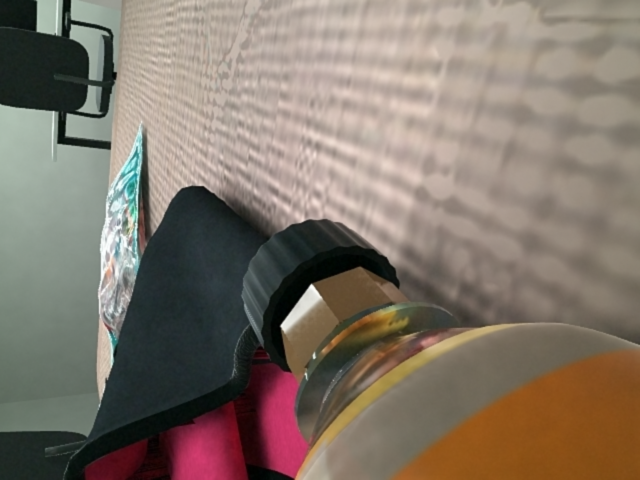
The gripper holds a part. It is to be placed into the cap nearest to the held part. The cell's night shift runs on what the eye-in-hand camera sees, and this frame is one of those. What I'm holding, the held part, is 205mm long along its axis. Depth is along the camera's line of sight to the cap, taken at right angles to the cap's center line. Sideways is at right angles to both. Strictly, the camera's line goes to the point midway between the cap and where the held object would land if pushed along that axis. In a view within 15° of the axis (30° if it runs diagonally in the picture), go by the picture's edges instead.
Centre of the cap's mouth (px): x=334, y=314
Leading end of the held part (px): x=340, y=322
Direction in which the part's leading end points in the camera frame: [-0.41, -0.48, 0.78]
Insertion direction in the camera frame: [-0.42, -0.43, 0.80]
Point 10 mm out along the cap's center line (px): x=358, y=343
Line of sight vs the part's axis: 48°
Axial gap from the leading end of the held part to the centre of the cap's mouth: 0.27 cm
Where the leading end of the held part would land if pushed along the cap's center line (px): x=334, y=315
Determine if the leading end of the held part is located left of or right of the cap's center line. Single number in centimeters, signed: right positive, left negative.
-0.02
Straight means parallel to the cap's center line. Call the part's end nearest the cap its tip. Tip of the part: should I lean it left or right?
Left.
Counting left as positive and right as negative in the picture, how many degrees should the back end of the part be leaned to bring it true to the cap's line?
-2°
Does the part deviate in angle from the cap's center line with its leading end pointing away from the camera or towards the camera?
Towards
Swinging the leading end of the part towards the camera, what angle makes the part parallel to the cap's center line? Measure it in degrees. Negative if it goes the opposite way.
-2
